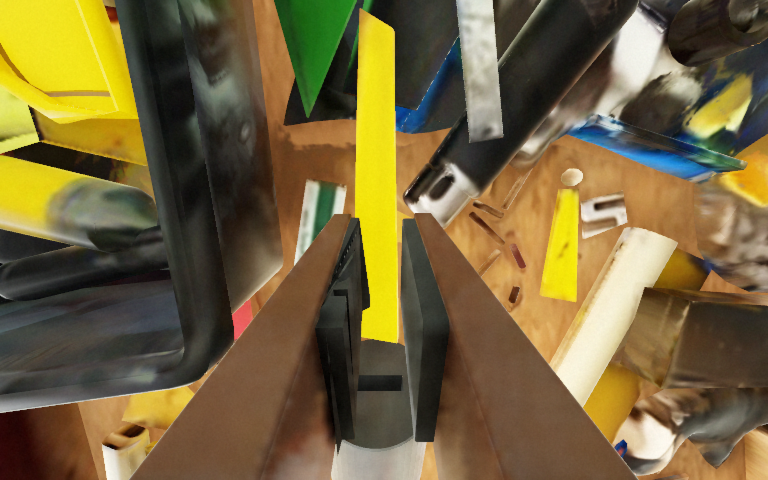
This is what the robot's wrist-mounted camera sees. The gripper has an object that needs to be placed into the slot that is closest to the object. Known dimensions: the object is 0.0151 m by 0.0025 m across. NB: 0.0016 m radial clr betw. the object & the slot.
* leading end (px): (375, 336)
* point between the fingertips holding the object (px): (383, 261)
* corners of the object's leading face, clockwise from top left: (355, 330), (398, 337), (397, 343), (353, 335)
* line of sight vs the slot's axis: 34°

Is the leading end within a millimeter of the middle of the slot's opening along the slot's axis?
no
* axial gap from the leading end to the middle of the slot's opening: 18 mm
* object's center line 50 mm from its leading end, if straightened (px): (375, 190)
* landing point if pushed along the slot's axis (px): (375, 371)

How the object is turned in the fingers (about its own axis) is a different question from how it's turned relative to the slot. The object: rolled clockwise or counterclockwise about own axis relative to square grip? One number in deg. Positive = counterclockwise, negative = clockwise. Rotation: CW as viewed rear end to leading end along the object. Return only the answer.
-11

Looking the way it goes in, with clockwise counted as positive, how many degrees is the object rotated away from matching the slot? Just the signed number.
+12

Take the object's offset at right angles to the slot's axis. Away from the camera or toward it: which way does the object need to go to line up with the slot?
toward

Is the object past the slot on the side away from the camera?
Yes
